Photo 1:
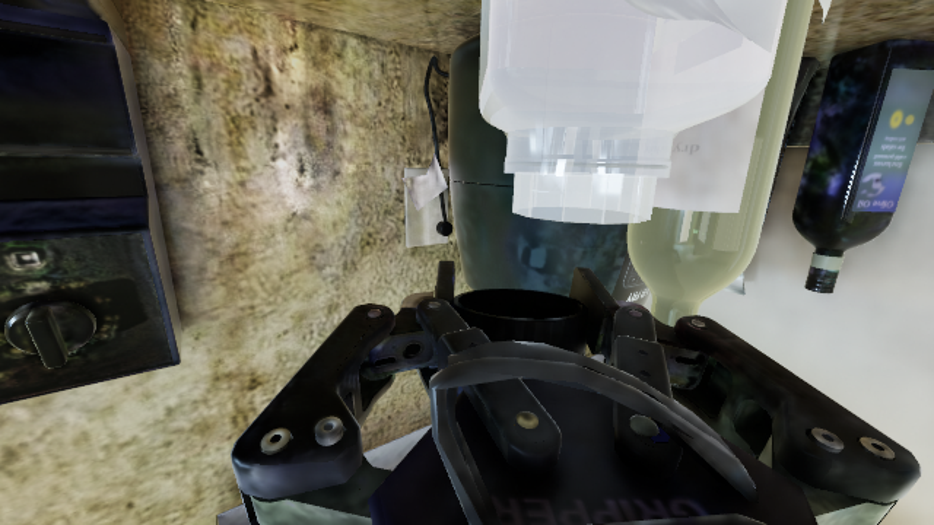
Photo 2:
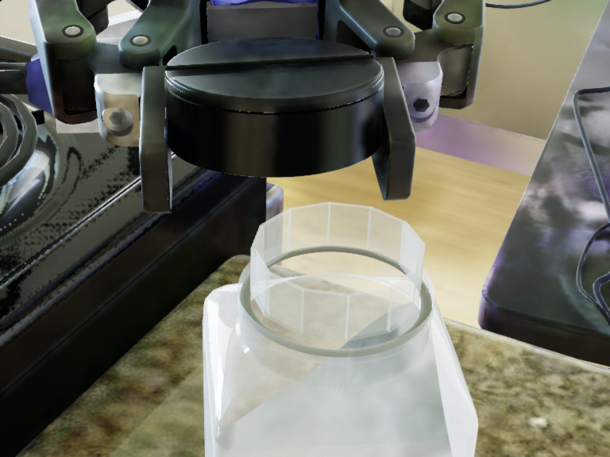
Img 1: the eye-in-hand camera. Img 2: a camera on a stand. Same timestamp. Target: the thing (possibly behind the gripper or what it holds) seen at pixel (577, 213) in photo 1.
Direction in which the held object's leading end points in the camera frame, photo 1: [0.03, -0.99, -0.13]
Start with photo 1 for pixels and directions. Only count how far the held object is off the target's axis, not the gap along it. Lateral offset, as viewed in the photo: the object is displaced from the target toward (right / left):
Left
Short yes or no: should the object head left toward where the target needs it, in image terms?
No
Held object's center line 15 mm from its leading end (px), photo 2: (274, 82)
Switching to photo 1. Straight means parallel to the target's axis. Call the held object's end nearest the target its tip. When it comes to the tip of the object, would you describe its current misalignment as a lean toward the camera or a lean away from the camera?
Away
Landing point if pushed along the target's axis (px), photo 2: (272, 259)
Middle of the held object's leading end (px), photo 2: (274, 138)
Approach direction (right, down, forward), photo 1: [0.02, -0.97, -0.26]
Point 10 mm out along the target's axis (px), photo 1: (575, 240)
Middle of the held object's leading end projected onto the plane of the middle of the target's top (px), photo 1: (524, 210)
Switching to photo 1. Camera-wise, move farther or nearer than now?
Nearer
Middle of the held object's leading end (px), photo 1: (518, 301)
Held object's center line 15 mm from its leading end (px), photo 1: (517, 336)
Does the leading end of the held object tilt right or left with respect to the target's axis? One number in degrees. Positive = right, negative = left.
-1
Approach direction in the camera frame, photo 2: [-0.03, 0.85, 0.53]
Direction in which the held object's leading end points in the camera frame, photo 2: [0.00, 0.91, 0.41]
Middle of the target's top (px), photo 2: (338, 246)
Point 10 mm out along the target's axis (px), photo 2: (340, 215)
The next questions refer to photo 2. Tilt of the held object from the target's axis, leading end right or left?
Right
